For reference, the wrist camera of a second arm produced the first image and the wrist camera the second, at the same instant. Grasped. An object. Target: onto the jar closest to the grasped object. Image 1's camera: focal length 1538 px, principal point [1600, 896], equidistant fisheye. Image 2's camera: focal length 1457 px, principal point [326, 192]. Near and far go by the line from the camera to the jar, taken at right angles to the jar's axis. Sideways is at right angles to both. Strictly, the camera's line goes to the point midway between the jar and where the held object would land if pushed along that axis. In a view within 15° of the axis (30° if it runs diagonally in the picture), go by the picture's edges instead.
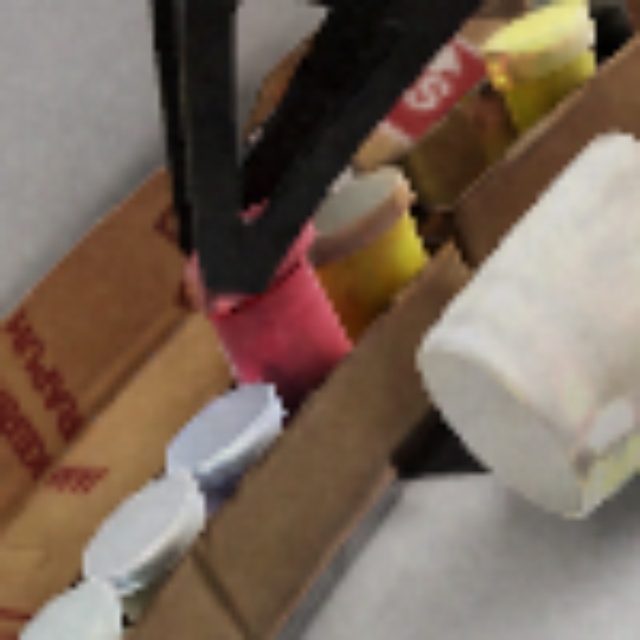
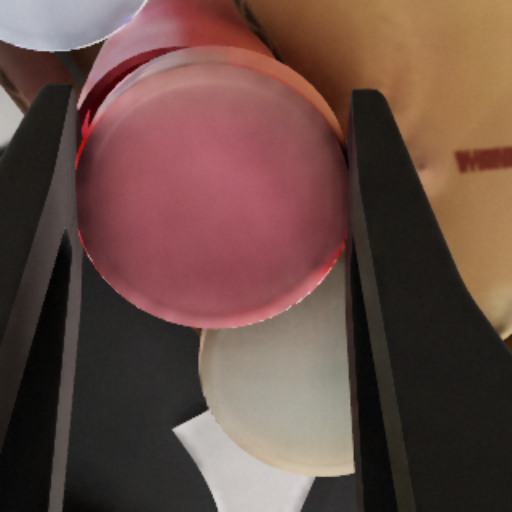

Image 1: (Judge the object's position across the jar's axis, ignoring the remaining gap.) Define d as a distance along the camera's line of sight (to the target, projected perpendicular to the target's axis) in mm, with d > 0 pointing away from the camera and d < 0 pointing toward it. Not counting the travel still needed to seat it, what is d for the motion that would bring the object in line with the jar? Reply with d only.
-4.1

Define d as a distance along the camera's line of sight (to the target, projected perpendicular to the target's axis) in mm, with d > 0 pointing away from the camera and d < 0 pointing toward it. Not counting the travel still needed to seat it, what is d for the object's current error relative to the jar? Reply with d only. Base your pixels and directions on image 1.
4.1
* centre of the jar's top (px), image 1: [254, 283]
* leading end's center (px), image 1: [256, 268]
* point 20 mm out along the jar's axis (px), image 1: [218, 206]
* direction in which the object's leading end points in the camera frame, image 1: [-0.05, 0.57, 0.82]
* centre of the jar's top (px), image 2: [181, 154]
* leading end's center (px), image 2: [216, 176]
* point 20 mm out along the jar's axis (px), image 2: [172, 211]
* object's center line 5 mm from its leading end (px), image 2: [214, 190]
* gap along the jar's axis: 1.5 mm
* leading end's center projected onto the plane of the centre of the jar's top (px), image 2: [216, 172]
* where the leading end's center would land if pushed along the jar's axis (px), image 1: [259, 274]
